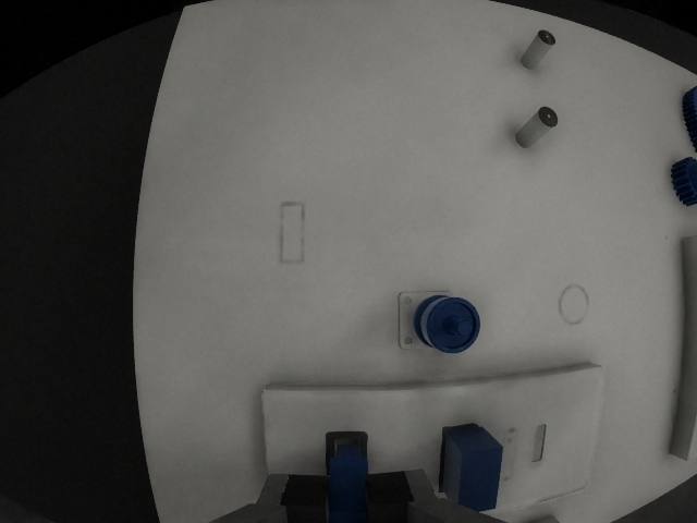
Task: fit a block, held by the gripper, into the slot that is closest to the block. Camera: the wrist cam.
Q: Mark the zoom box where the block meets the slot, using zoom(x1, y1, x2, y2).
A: zoom(300, 383, 440, 523)
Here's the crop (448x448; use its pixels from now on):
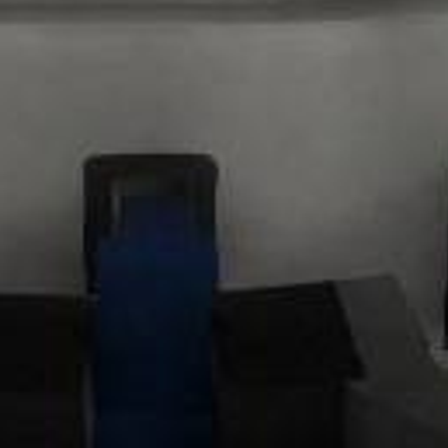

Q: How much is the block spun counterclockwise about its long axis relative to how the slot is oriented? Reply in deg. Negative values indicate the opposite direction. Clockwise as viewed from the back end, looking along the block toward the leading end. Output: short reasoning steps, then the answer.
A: Across its leading end, its midline runs from (118, 278) to (191, 279)
Matched to the slot, that would run from (119, 279) to (191, 278)
So it's rolled about 1° clockwise
Answer: -1

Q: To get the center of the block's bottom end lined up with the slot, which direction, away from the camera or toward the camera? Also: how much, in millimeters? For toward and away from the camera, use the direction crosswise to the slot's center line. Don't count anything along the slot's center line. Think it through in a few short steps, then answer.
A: Leading end at (155, 279), slot at (150, 267)
Gap along the axis ≈ 3.1 mm
Pushed straight in, it lands at (155, 264)
Its miss has a component of 3.3 px toward the camera
Scale that way ≈ 8.85 px/mm
Offset = 3.3 / 8.85 = 0.4 mm
Answer: away, 0.4 mm

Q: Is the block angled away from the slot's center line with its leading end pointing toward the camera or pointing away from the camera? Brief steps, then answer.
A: Leading end at (155, 279)
20 mm back along its center line: (155, 411)
If it were straight, that would be at (155, 394)
The difference has a component of 16.7 px away from the camera
At about 9.95 px/mm, that's 16.7 / 9.95 = 1.7 mm
Its back end leans asin(1.7 / 20) = 5° that way, so its leading end points toward the camera
Answer: toward
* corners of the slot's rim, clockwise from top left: (109, 178), (190, 177), (190, 349), (113, 350)
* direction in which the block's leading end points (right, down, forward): [0.00, 0.02, 1.00]
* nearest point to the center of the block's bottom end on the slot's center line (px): (150, 282)
